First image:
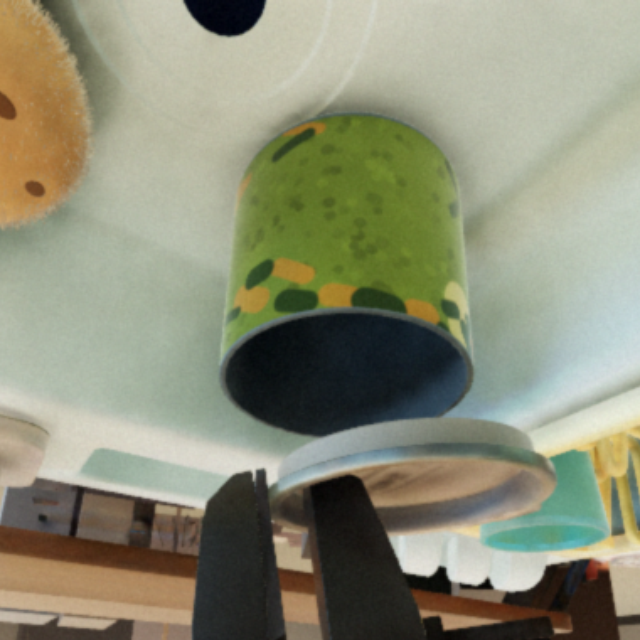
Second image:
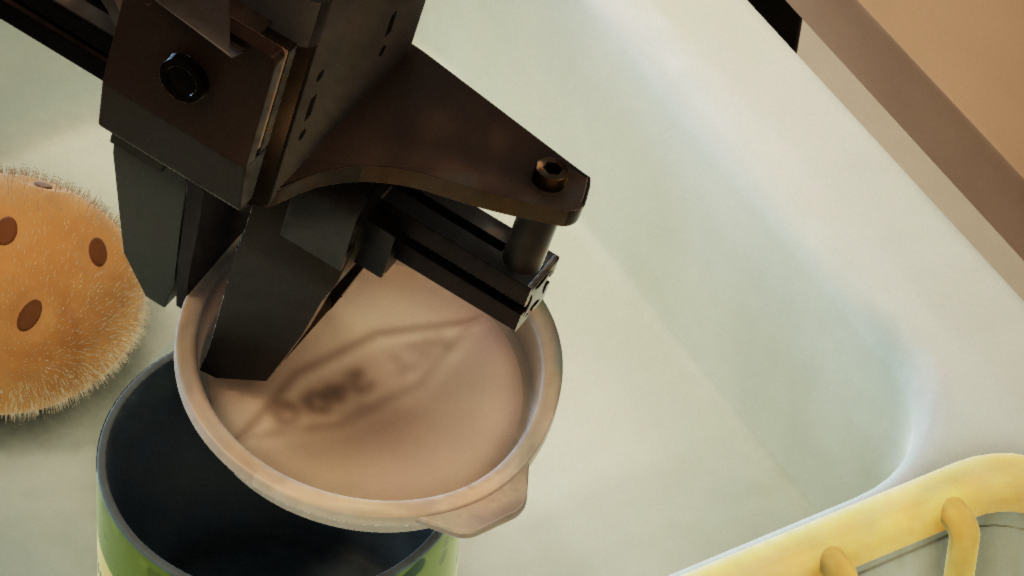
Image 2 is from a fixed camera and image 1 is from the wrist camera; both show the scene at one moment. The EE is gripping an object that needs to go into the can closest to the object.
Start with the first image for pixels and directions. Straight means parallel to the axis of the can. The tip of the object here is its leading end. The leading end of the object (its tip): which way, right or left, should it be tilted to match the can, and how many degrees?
Right, 5°

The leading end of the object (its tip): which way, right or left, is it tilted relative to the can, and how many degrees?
Left, 5°

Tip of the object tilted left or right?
Left

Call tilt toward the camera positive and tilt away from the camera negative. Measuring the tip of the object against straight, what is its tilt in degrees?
+3°

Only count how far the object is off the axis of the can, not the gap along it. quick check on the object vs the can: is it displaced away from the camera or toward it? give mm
toward the camera, 1.1 mm

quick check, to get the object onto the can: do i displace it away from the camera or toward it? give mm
away from the camera, 1.1 mm

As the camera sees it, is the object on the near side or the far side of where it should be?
the near side

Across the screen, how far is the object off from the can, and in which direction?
14.0 mm to the right

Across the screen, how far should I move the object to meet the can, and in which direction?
14.0 mm to the left
